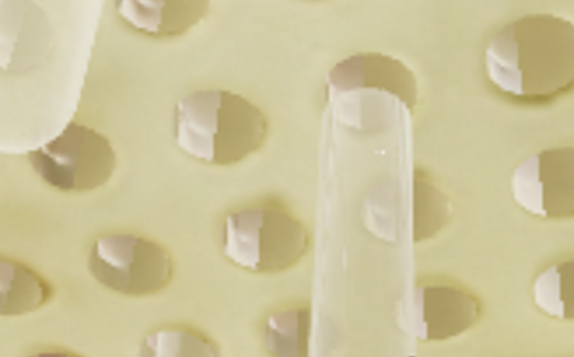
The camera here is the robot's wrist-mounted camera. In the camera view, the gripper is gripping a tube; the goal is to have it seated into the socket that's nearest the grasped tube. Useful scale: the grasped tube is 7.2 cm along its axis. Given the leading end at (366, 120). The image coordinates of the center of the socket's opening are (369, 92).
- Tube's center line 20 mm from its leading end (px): (364, 231)
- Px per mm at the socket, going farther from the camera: 6.2
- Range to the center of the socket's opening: 16.8 cm
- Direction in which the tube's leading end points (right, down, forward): [0.07, -0.74, 0.67]
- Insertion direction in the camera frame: [0.07, -0.73, 0.68]
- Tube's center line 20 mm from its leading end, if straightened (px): (364, 230)
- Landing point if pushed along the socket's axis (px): (366, 104)

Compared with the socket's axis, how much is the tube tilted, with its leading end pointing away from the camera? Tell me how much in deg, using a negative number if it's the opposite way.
0

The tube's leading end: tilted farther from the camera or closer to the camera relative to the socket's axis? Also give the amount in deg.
0°

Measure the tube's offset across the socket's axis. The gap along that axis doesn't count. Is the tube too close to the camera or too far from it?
Too far
